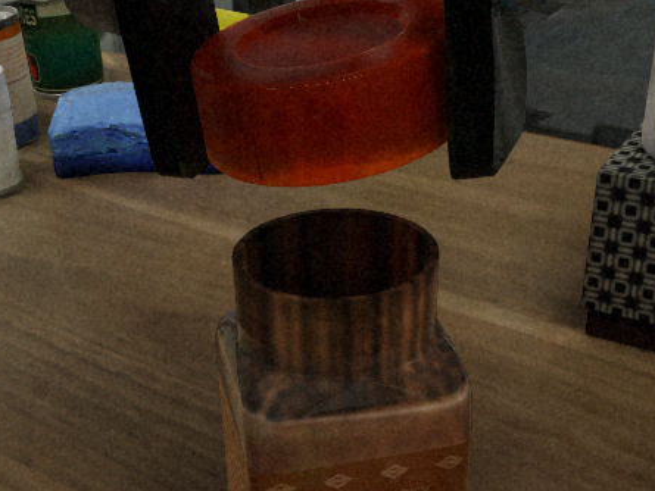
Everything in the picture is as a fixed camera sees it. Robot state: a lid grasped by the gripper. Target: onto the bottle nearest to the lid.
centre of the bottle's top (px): (334, 251)
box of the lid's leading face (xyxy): [207, 74, 468, 187]
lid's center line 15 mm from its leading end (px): (321, 40)
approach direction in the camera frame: [0.08, 0.84, 0.53]
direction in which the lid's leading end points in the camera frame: [0.21, 0.81, 0.55]
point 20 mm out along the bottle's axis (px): (332, 145)
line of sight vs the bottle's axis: 63 degrees
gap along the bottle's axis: 22.8 mm

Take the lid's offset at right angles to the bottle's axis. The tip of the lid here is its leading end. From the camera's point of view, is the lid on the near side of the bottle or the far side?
The far side.

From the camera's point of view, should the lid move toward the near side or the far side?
Toward the near side.

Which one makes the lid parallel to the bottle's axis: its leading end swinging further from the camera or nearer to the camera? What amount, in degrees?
nearer, 3 degrees

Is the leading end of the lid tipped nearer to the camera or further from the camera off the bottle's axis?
further

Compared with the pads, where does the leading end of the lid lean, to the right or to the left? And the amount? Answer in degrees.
0 degrees

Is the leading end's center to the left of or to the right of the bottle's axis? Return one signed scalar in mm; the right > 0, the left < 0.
+0.5

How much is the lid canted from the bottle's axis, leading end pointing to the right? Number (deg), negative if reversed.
+7

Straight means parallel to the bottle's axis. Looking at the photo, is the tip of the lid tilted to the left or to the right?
To the right.
